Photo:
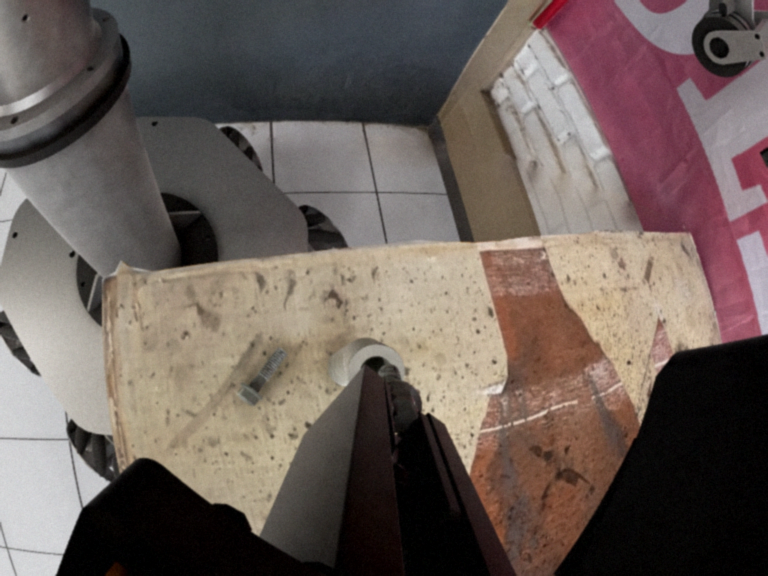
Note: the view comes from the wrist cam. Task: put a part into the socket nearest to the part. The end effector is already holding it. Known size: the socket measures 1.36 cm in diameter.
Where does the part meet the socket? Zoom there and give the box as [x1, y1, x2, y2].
[330, 300, 430, 400]
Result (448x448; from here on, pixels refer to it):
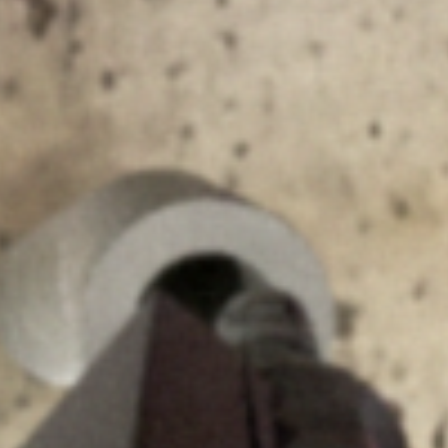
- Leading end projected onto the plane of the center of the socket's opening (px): (232, 303)

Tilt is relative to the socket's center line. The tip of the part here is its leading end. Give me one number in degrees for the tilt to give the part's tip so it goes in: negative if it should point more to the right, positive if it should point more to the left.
+6°

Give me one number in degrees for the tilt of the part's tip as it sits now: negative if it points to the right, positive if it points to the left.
-6°

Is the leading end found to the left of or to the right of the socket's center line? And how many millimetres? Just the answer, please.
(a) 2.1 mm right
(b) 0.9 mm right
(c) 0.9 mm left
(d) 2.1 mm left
a

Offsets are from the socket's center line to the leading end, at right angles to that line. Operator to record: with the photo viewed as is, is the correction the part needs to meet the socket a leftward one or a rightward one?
Leftward

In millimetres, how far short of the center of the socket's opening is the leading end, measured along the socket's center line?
Unclear from nearly end-on: roughly 14 to 31 mm. A side view would settle it.

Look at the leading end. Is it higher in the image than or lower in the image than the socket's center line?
Higher

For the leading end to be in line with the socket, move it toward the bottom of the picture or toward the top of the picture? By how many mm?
Down, 2.0 mm
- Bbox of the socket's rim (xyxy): [133, 251, 283, 399]
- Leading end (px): (263, 332)
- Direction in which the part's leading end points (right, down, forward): [-0.04, -0.07, 1.00]

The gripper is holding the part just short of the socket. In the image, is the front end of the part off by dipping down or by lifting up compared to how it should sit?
up

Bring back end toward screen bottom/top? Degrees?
Toward screen top, 8°
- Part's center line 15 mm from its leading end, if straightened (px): (298, 365)
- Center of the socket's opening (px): (208, 326)
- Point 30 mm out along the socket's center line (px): (264, 388)
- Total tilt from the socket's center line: 10°
